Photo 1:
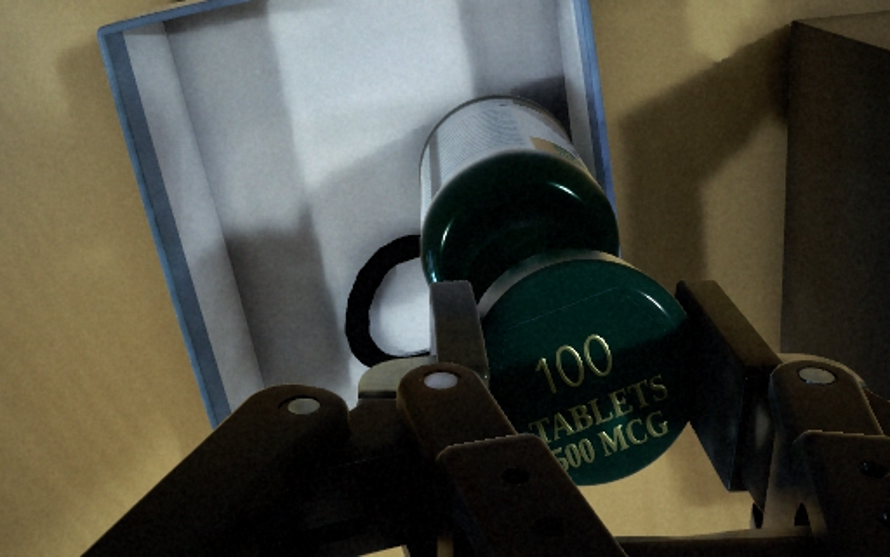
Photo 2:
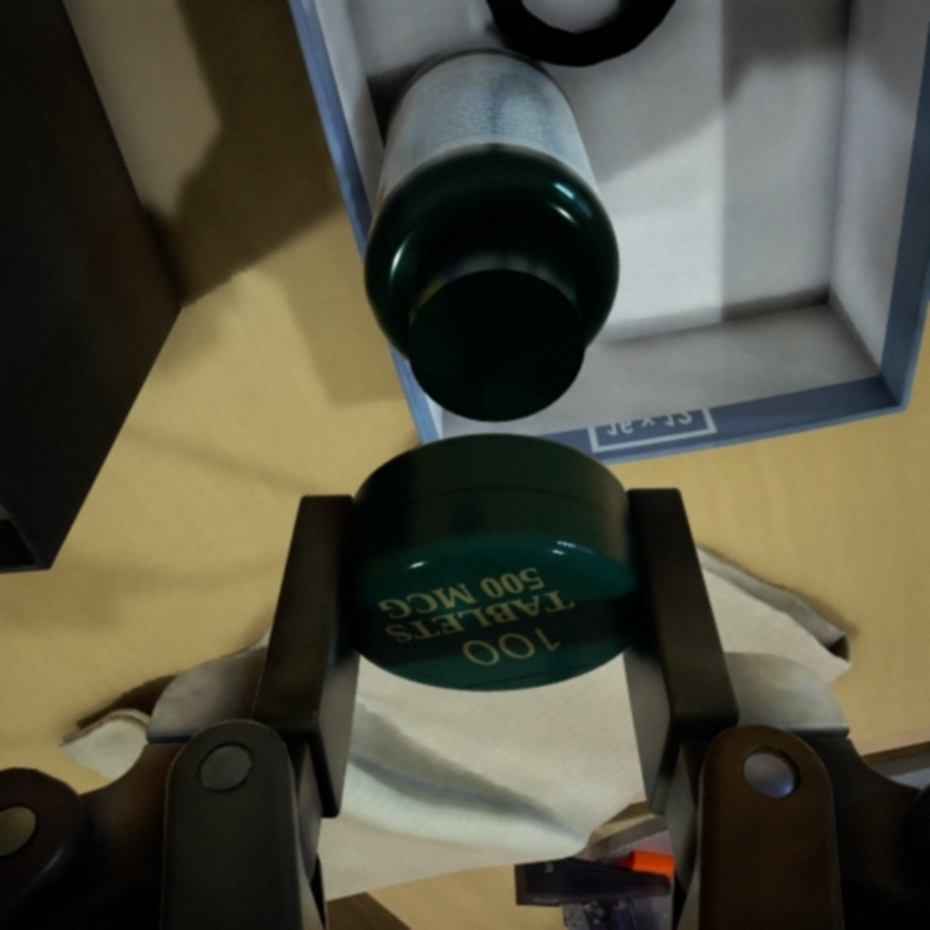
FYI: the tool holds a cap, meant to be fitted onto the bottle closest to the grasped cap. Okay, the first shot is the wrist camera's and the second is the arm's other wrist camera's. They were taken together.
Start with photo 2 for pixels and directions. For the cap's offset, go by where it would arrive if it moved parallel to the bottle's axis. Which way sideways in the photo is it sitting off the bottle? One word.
left
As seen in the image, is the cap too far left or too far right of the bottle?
Too far left
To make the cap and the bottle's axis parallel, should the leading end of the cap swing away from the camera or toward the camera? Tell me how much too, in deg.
Away, 12 deg
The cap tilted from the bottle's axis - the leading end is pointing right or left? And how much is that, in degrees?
Right, 1 deg
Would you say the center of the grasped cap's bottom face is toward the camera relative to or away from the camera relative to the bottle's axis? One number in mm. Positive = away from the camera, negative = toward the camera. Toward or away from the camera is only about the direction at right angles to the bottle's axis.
4
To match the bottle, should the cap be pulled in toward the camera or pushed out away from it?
Pulled in
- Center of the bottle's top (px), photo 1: (532, 290)
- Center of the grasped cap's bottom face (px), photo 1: (569, 352)
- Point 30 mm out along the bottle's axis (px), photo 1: (549, 349)
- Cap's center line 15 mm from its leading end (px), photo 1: (583, 373)
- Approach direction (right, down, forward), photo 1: [-0.03, -0.37, 0.93]
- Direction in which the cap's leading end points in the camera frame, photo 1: [-0.03, -0.17, 0.99]
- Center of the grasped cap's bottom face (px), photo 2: (489, 520)
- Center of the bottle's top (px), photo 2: (496, 350)
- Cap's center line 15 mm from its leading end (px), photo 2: (492, 614)
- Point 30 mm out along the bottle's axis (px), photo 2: (504, 458)
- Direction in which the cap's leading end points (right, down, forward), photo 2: [-0.01, -0.78, 0.62]
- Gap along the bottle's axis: 39 mm
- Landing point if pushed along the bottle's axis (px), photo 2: (482, 370)
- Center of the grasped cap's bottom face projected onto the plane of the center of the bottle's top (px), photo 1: (543, 274)
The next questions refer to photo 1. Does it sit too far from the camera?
No.
